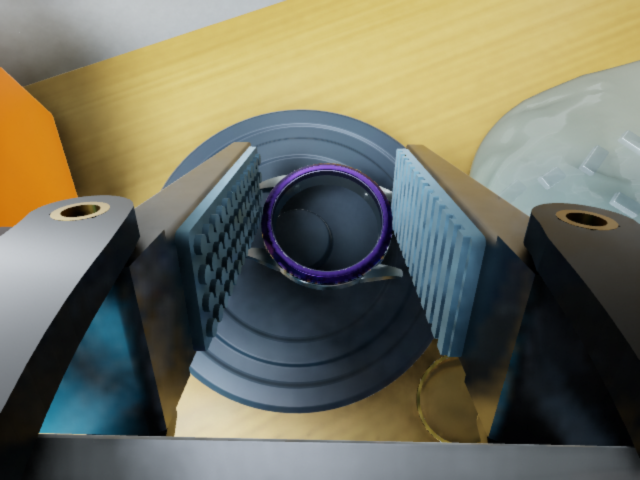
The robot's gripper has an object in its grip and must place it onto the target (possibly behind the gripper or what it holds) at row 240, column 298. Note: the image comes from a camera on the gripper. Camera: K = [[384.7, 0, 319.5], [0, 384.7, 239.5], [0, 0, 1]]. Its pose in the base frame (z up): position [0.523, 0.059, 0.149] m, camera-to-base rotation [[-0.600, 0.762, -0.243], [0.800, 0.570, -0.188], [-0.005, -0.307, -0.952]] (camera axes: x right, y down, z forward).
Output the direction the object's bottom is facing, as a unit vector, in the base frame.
[0.05, 0.04, -1.00]

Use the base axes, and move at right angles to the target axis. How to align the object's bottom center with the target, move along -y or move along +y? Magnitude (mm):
-y, 9.2 mm

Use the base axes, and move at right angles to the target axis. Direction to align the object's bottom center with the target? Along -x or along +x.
+x

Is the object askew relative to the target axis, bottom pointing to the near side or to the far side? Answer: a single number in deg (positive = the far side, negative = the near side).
-4

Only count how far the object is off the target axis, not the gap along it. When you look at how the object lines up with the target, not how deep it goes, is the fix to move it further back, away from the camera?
Yes

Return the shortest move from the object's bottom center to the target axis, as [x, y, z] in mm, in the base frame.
[4.0, -9.2, 0.0]

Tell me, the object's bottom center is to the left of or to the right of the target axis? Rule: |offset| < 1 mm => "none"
right

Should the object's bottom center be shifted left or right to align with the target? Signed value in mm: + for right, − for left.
-9.6
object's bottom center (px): (326, 230)
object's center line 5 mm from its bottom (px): (326, 224)
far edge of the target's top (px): (289, 108)
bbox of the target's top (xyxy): [141, 108, 455, 411]
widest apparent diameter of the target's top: 316 px
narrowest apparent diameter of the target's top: 301 px
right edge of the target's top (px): (454, 228)
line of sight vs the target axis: 18°
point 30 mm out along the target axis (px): (292, 208)
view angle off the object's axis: 23°
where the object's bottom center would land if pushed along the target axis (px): (326, 246)
